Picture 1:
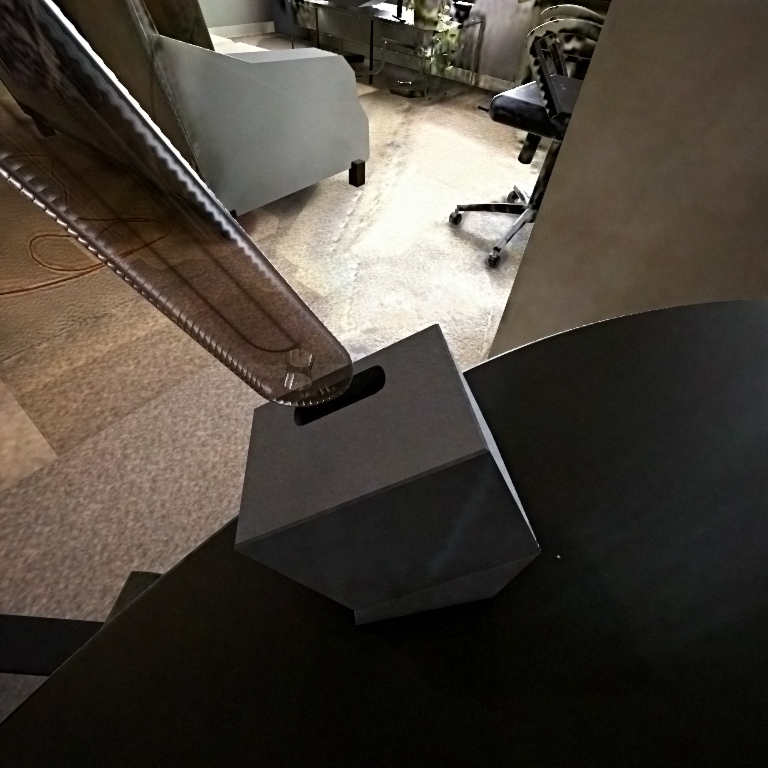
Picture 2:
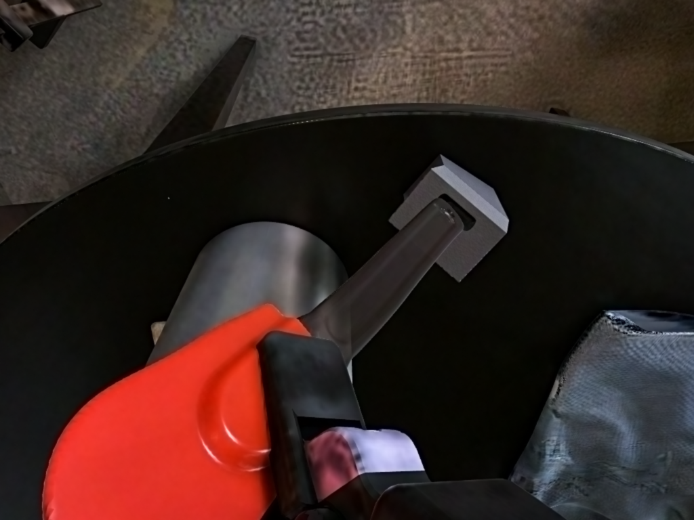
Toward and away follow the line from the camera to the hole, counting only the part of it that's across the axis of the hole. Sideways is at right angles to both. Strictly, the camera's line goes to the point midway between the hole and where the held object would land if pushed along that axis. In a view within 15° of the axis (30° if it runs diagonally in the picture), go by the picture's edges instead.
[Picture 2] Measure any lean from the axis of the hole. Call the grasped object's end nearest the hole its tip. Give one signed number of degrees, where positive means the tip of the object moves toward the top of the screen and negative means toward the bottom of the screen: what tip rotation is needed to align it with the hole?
-5

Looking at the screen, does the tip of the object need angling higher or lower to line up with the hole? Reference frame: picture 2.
Lower

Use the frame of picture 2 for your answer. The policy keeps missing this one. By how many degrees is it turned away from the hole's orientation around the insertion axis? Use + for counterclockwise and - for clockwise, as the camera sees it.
-9°

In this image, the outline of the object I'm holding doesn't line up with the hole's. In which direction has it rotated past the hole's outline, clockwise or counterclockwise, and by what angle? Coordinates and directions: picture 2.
Clockwise, 9°.

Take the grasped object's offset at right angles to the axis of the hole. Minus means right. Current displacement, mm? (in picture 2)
2.3 mm

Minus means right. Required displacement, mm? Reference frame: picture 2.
-2.3 mm

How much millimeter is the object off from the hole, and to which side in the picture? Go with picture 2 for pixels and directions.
2.3 mm to the left

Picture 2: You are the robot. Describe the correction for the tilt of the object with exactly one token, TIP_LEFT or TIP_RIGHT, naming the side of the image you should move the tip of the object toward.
TIP_LEFT

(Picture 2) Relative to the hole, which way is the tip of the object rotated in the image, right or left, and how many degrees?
Right, 4 degrees

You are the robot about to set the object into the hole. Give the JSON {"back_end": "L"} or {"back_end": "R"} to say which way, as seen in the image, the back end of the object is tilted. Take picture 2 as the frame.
{"back_end": "L"}

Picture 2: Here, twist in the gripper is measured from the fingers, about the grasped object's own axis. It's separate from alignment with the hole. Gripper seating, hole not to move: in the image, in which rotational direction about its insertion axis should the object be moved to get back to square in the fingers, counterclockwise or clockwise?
Counterclockwise

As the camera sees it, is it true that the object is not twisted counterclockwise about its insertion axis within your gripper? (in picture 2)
Yes

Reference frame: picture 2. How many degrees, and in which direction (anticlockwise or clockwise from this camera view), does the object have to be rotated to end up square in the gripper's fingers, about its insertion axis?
5°, anticlockwise
